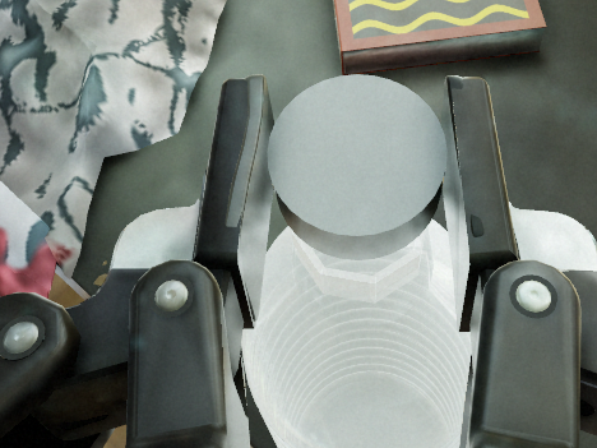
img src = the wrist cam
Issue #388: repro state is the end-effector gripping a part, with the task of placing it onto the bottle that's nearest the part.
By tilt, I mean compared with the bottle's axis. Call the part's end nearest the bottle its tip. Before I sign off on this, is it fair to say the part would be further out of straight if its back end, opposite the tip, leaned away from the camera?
No
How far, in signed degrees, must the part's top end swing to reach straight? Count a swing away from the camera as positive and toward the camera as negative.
+7°
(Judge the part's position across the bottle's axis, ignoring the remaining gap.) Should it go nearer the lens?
Yes
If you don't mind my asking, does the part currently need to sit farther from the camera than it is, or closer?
closer
